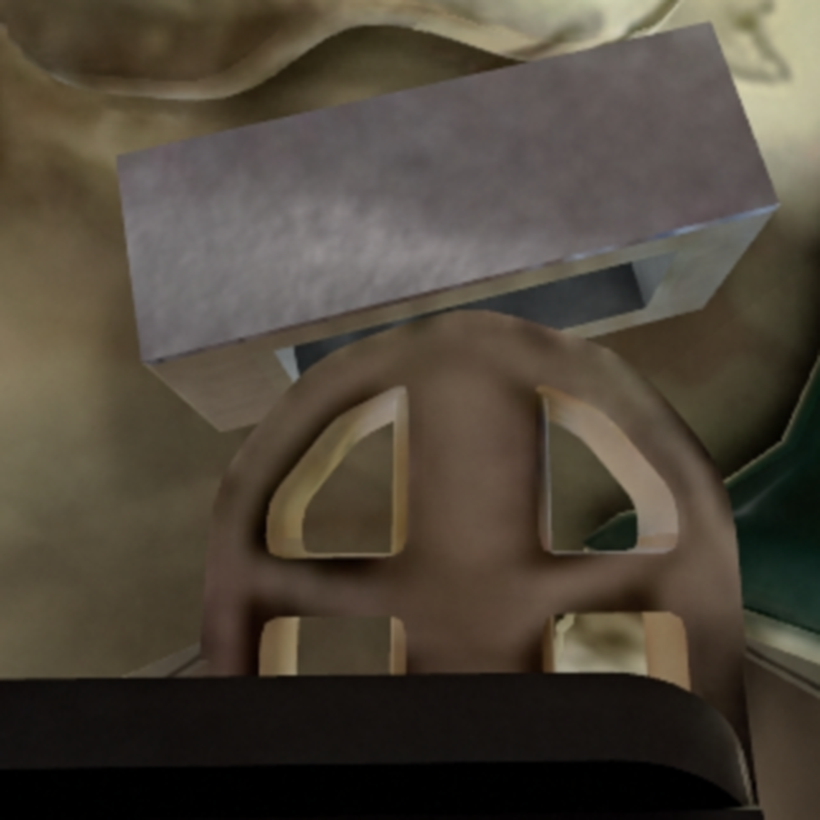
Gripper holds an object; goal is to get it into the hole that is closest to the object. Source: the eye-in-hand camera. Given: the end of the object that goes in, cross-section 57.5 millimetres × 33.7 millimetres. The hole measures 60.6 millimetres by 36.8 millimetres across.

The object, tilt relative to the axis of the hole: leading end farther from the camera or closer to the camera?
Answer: closer
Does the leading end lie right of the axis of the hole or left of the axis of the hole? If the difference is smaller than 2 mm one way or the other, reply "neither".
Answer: neither
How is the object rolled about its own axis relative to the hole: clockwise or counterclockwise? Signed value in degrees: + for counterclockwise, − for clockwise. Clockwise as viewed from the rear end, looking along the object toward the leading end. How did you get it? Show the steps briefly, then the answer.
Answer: Across its leading end, its midline runs from [397, 333] to [542, 331]
Matched to the hole, that would run from [397, 332] to [542, 331]
So it's rolled about 1° counterclockwise
Answer: 1
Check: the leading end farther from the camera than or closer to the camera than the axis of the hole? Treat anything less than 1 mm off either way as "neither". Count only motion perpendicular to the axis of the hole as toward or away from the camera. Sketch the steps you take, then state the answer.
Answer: Leading end at [469, 332], hole at [478, 327]
Gap along the axis ≈ 7.5 mm
Pushed straight in, it lands at [456, 276]
Its miss has a component of 54.7 px closer to the camera
Scale that way ≈ 1.58 px/mm
Offset = 54.7 / 1.58 = 34.6 mm
Answer: closer
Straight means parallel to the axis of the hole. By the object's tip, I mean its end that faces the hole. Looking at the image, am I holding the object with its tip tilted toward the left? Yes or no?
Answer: No
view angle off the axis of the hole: 78°
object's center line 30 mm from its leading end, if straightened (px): [530, 579]
